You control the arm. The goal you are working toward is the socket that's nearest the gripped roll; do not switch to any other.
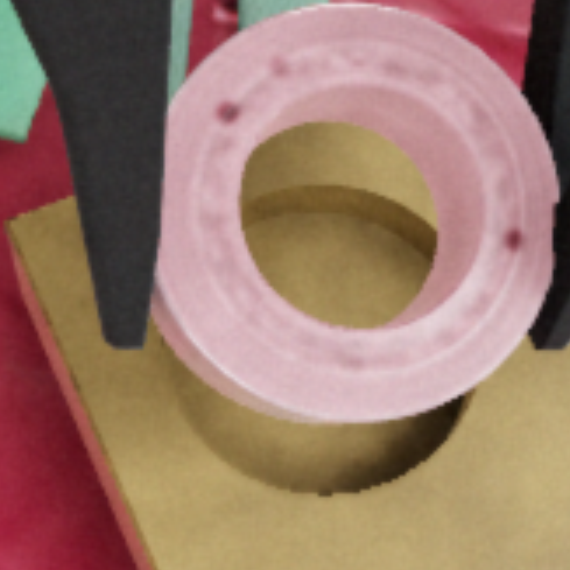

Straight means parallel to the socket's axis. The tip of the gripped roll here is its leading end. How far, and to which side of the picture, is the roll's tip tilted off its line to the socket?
9° to the left
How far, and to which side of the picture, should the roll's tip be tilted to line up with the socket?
9° to the right
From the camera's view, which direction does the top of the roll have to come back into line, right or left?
Left
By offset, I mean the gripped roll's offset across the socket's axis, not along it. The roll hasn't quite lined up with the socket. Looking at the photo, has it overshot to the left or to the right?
It has overshot to the left.
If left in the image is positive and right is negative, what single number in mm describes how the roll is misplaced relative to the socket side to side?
+3.7 mm
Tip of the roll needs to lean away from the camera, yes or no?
No
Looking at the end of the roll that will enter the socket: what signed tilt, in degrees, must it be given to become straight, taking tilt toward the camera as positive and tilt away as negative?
11°
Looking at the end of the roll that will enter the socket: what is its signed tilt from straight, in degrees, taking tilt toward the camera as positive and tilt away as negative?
-11°
